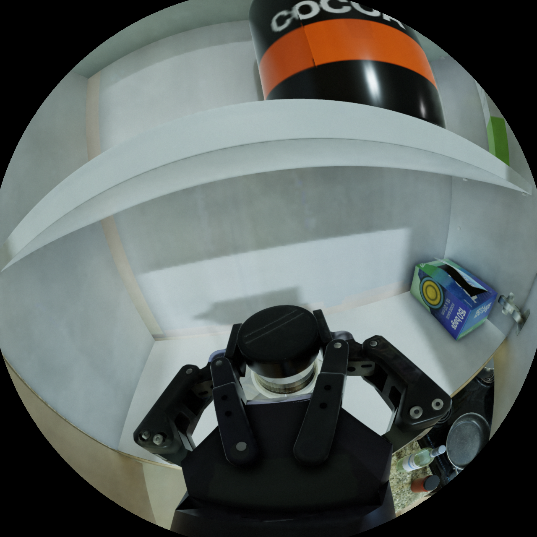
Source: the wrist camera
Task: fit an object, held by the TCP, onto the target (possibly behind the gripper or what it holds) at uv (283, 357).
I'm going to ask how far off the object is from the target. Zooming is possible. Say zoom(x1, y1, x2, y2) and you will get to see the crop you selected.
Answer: zoom(220, 290, 340, 410)
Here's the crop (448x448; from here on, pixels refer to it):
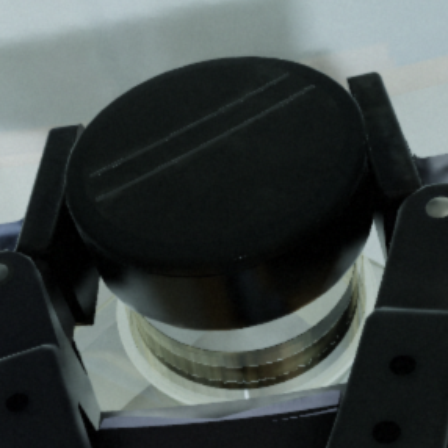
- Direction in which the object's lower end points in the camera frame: [0.22, 0.90, 0.38]
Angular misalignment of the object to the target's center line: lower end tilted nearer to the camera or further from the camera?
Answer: Nearer
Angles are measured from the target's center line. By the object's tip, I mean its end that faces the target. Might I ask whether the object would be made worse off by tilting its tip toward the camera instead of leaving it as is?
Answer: Yes
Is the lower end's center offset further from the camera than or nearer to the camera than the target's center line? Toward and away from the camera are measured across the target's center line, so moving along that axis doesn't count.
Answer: Further
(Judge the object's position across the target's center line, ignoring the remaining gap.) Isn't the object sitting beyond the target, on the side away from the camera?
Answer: Yes
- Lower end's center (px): (230, 215)
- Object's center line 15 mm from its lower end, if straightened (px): (222, 162)
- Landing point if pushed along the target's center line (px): (235, 244)
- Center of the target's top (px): (238, 253)
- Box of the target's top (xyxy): [117, 166, 362, 359]
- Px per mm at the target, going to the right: 5.1
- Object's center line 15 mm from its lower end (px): (215, 160)
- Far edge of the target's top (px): (224, 168)
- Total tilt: 5.2 degrees
